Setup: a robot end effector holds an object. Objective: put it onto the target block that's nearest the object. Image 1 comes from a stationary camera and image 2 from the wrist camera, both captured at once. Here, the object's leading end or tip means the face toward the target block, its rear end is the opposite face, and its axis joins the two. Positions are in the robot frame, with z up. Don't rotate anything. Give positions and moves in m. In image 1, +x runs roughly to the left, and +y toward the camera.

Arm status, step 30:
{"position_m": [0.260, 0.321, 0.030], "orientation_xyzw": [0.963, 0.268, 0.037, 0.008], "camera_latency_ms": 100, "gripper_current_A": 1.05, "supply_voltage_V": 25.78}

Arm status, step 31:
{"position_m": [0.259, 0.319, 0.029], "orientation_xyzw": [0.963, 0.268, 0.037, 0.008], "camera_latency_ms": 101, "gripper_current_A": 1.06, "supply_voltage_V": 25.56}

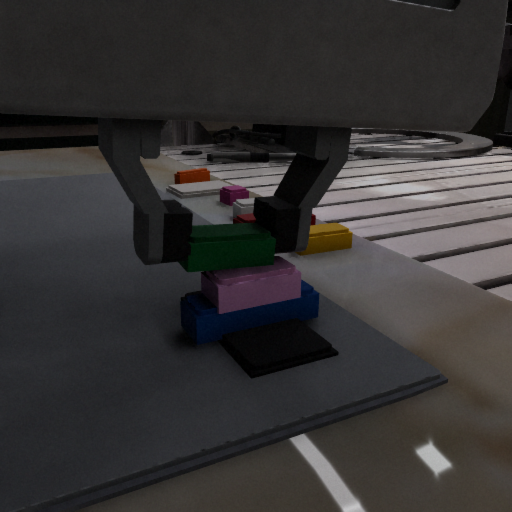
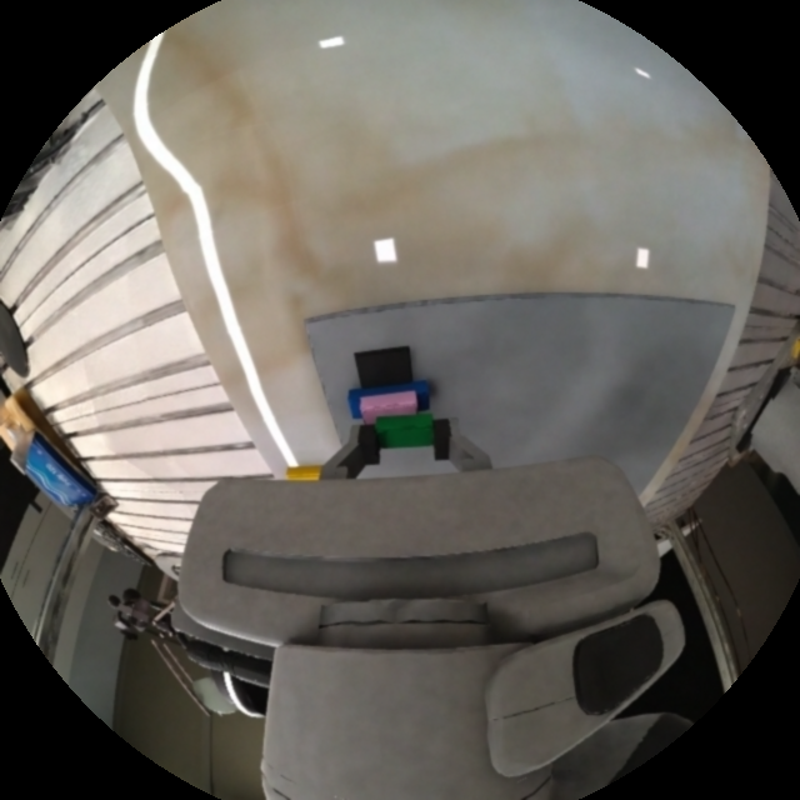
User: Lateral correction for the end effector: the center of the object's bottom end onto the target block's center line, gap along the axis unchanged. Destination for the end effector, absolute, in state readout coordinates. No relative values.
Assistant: [0.249, 0.320, 0.029]
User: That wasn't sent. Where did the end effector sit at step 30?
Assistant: [0.260, 0.321, 0.030]
